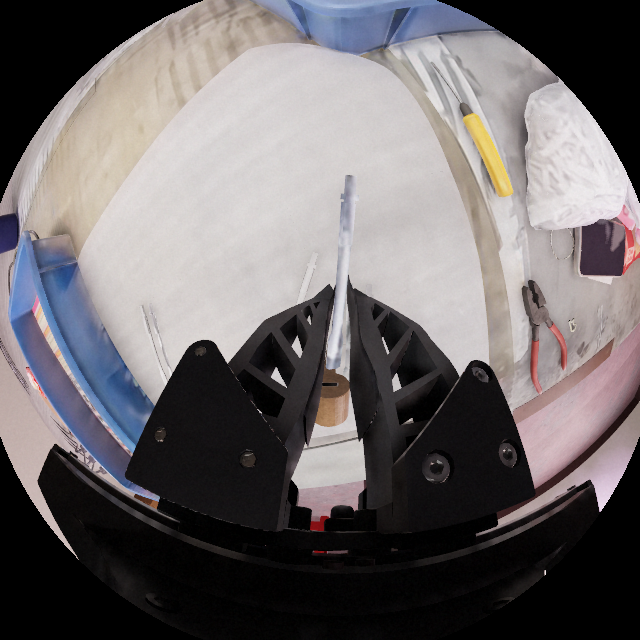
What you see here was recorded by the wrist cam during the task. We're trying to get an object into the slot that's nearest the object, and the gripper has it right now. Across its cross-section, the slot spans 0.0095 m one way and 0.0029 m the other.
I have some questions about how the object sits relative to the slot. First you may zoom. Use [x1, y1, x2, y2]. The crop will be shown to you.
[280, 320, 380, 420]
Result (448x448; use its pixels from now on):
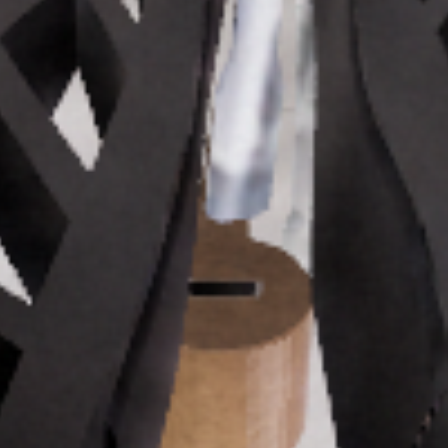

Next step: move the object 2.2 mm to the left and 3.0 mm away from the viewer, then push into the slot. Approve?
Not yet. Tilt the object's tail end 4° to the left and 7° away from the viewer, pivoting on its leading end. Turn it 15° clockwise, as seen from its tail end. Then make that move, and push it straight in.

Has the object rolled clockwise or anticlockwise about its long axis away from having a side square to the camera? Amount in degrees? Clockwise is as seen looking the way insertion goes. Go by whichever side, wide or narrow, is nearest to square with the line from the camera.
Can't tell exactly from this view: probably between 7° clockwise and 21° anticlockwise. A closer look or another angle would help.
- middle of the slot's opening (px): [218, 288]
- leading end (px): [236, 218]
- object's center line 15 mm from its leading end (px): [247, 116]
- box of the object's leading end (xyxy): [203, 212, 268, 224]
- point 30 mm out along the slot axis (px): [217, 81]
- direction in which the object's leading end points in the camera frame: [-0.05, 0.87, 0.49]

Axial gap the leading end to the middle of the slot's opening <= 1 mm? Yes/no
no
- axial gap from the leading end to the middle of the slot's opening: 13.1 mm
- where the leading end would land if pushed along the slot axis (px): [236, 303]
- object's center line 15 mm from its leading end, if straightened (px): [237, 108]
